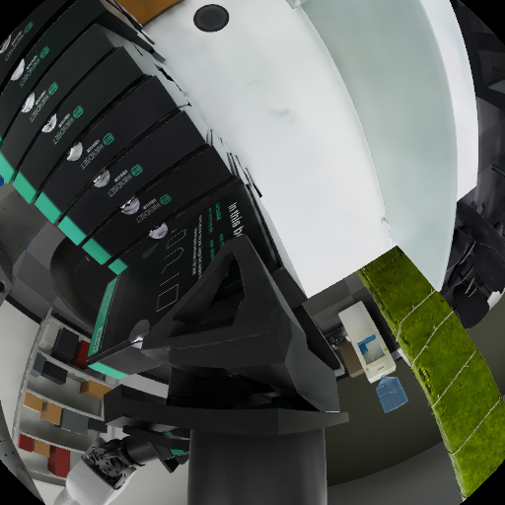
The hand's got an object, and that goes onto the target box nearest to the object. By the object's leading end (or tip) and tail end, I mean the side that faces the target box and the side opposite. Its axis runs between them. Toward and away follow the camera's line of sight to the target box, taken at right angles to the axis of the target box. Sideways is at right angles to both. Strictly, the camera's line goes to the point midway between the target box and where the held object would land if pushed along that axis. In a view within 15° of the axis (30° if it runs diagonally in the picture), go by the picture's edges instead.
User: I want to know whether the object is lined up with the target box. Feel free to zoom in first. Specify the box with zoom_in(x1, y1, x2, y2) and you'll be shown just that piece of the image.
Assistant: zoom_in(70, 100, 340, 370)
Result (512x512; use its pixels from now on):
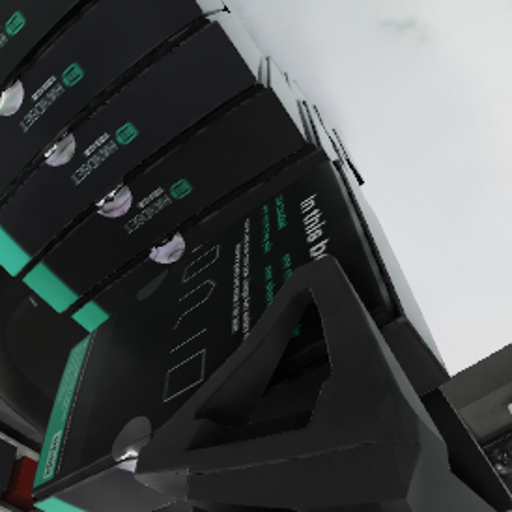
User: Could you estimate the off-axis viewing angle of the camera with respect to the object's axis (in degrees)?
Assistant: 39
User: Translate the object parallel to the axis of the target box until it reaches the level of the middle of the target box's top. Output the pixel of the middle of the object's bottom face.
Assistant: (202, 260)
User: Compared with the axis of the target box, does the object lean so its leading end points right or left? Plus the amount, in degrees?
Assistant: 1° left
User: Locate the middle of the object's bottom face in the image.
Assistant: (197, 287)
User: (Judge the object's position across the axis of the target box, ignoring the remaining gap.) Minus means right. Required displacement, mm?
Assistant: 7.2 mm
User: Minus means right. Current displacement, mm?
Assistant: -7.2 mm
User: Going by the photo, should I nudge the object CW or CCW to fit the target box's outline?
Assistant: Nudge it 3° CW.
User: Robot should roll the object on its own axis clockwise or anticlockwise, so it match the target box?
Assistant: clockwise
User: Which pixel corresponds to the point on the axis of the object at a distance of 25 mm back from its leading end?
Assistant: (193, 319)
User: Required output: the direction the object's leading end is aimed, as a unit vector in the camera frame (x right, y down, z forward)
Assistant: [-0.18, -0.63, 0.76]
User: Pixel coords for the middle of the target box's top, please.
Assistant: (190, 261)
